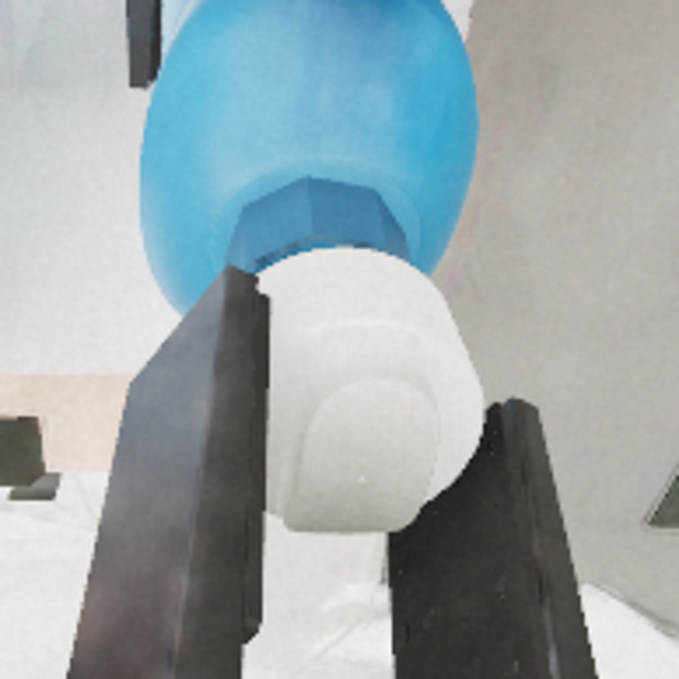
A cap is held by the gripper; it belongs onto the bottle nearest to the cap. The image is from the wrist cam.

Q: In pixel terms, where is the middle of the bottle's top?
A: (322,304)
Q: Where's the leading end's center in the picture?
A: (332,352)
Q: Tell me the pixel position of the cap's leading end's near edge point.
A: (318,249)
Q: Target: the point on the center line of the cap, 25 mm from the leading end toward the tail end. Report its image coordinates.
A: (361,482)
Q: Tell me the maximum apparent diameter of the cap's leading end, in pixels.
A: 245 px
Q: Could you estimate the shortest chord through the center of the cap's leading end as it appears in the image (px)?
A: 195 px
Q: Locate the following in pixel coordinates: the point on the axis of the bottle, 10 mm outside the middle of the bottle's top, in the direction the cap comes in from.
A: (328,356)
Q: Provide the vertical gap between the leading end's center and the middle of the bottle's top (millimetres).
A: 14.8 mm
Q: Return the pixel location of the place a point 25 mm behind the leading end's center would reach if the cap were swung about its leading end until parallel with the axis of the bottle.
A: (352,509)
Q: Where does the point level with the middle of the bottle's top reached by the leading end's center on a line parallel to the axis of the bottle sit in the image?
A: (322,274)
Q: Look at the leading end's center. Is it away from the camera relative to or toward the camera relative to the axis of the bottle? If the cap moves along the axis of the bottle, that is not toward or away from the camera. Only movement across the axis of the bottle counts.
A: toward
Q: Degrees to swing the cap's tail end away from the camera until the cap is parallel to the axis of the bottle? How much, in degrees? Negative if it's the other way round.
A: +9.8
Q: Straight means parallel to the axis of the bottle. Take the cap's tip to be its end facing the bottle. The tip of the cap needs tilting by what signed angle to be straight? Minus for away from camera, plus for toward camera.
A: +9.8°
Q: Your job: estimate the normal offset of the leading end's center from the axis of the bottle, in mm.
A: 5.7 mm
